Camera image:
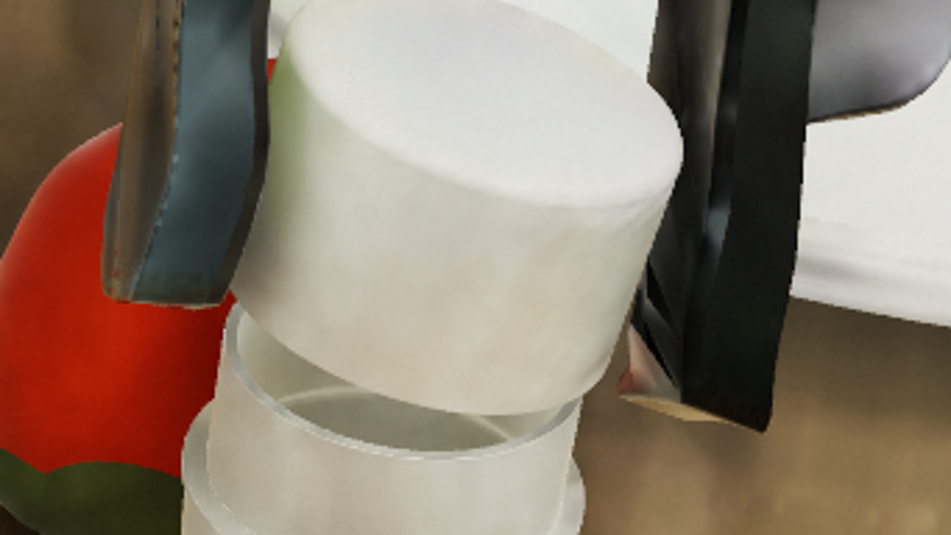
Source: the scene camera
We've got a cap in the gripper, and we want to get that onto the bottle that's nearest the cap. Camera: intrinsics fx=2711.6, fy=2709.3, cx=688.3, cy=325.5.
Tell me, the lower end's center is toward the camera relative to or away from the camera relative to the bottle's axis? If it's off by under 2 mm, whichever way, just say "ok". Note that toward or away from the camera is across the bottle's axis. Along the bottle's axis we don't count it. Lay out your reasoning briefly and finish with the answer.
Lower end at [416, 291], bottle at [406, 349]
Gap along the axis ≈ 5.3 mm
Pushed straight on, it lands at [408, 347]
Its miss has a component of 2.7 px away from the camera
Scale that way ≈ 6.62 px/mm
Offset = 2.7 / 6.62 = 0.4 mm
Final answer: ok

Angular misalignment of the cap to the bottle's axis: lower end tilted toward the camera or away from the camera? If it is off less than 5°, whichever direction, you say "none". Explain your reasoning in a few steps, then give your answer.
If it were straight, the cap would be seen about 59° from end-on
It's seen about 60° from end-on
Its upper end leans 60 - 59 = 1° away from the camera, so its lower end points toward the camera
Final answer: none

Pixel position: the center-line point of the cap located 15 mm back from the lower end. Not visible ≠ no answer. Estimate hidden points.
[472, 132]

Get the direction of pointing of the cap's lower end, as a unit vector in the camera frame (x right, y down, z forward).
[-0.33, 0.81, 0.48]

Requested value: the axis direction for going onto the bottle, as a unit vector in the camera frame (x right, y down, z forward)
[-0.18, 0.84, 0.51]

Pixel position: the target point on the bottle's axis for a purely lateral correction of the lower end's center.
[415, 294]
